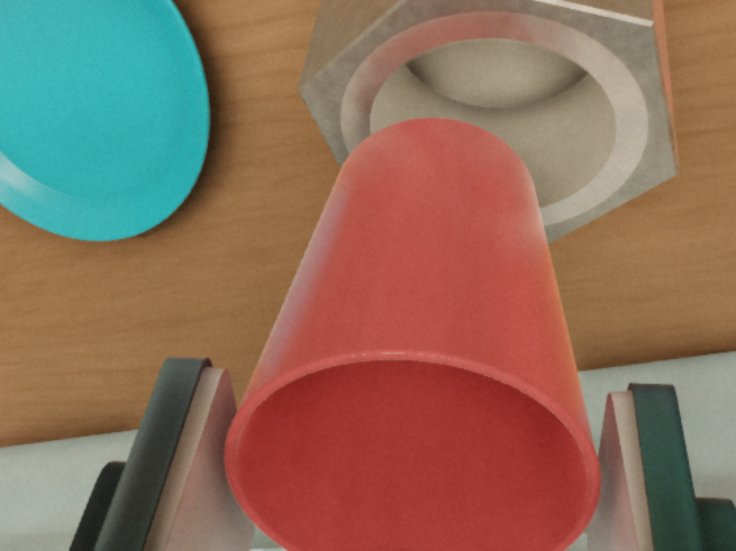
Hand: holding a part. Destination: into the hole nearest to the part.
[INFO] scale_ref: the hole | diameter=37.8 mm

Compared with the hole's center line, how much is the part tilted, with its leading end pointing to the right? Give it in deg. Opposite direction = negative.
-1
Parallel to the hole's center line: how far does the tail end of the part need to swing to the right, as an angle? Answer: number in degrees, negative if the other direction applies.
-1
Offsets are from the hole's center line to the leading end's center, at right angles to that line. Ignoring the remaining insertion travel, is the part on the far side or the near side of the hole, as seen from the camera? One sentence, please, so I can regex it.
It is on the far side.
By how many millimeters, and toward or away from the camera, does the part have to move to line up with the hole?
6.4 mm toward the camera.
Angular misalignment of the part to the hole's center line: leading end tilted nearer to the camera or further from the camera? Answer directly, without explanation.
Further
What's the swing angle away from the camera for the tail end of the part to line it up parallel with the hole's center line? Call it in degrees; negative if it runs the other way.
+13
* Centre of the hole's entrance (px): (490, 134)
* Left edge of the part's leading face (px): (334, 195)
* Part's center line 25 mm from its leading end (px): (424, 312)
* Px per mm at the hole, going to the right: 6.5
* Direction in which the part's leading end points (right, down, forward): [0.10, -0.62, 0.78]
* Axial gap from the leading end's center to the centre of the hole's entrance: 9.6 mm
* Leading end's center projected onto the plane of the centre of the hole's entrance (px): (439, 158)
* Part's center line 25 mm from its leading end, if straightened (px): (418, 339)
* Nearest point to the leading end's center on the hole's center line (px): (487, 180)
